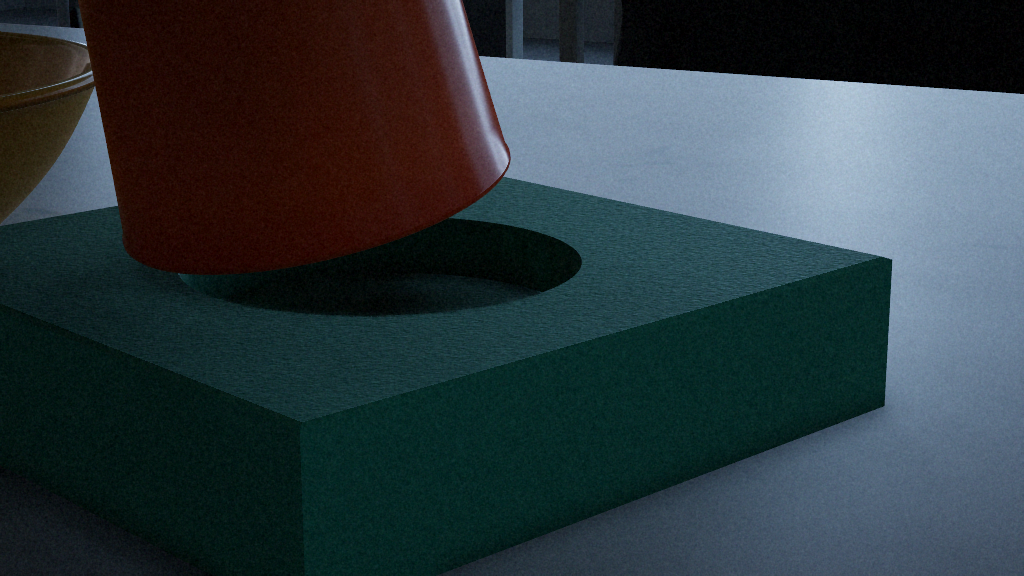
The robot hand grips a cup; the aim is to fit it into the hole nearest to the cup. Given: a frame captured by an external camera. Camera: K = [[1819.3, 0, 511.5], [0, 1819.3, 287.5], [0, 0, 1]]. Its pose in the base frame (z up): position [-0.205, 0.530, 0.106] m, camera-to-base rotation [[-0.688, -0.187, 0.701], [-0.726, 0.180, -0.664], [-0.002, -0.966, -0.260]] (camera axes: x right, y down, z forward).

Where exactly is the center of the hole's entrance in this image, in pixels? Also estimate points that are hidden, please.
(381, 260)

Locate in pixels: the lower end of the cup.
(318, 198)

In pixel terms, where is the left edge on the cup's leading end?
(125, 239)

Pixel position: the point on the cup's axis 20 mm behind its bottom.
(292, 90)

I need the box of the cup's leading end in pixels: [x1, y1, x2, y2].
[124, 130, 511, 277]

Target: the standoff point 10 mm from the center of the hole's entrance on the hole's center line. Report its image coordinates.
(380, 205)

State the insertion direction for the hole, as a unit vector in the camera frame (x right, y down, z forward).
[0.00, 0.97, 0.26]

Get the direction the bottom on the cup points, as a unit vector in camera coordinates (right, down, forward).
[0.19, 0.91, 0.36]

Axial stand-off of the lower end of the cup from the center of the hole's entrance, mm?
10.0 mm

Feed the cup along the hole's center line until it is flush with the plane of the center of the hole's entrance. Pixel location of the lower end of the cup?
(320, 252)

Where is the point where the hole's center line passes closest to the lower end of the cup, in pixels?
(380, 205)

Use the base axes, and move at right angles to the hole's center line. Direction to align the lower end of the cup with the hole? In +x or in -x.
-x

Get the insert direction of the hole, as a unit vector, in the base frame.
[0.00, 0.00, -1.00]

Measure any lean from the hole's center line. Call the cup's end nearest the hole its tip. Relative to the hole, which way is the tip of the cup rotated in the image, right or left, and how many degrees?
Right, 11 degrees

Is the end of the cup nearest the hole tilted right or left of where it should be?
right

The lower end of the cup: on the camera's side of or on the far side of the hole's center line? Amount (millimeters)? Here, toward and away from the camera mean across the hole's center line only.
6.8 mm to the far side

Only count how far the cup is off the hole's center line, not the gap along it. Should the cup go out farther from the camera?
No

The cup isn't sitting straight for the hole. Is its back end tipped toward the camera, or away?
Toward

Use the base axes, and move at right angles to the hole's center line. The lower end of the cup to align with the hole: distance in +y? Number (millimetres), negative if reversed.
-4.3

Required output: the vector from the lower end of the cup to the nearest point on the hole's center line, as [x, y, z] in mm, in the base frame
[-12.0, -4.3, 0.0]

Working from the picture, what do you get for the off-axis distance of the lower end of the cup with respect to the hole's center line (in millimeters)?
12.7
